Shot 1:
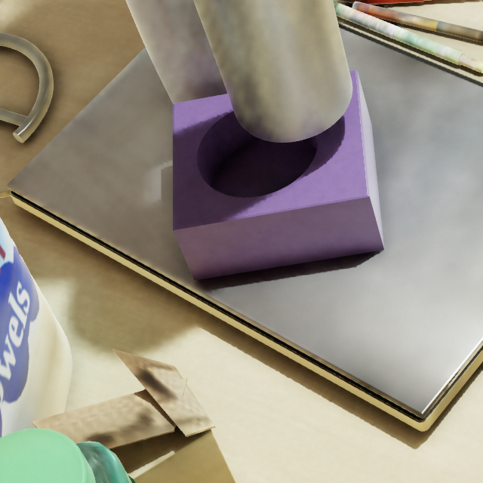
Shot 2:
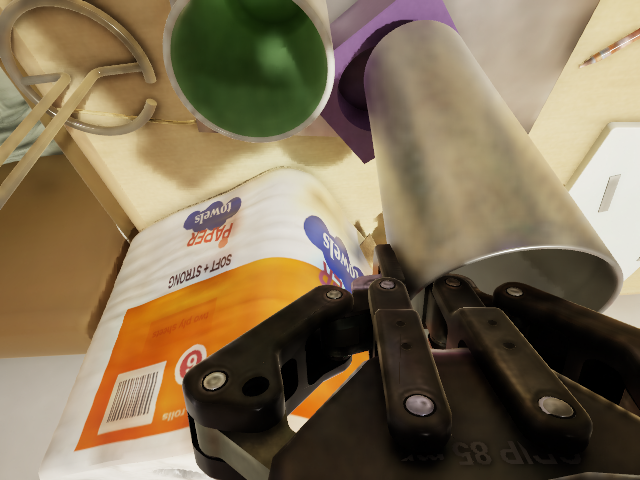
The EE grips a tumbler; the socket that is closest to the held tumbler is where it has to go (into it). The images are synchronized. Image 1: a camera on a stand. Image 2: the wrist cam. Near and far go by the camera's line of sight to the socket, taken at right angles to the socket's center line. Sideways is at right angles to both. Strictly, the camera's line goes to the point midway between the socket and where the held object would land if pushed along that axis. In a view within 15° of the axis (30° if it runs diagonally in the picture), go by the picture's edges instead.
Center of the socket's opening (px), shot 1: (256, 149)
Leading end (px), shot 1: (293, 98)
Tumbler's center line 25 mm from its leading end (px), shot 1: (285, 69)
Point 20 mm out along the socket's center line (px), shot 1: (249, 127)
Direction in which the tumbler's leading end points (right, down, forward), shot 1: [0.22, 0.61, 0.76]
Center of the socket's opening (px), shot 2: (383, 91)
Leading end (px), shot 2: (414, 74)
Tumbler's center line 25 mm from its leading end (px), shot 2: (420, 91)
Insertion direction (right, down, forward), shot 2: [-0.02, -0.76, 0.64]
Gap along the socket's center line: 25.0 mm
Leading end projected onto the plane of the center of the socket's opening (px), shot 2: (408, 57)
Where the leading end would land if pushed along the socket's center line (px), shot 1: (302, 126)
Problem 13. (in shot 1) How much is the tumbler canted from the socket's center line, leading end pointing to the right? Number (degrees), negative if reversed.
-0.4
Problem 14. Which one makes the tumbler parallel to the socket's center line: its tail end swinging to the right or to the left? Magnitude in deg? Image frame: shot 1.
Left, 0.4 deg
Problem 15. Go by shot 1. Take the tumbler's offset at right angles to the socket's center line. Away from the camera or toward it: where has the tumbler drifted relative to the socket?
Away from it
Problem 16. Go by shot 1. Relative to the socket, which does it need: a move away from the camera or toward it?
toward
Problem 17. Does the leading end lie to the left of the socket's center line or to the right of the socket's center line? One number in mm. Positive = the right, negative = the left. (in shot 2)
+24.6
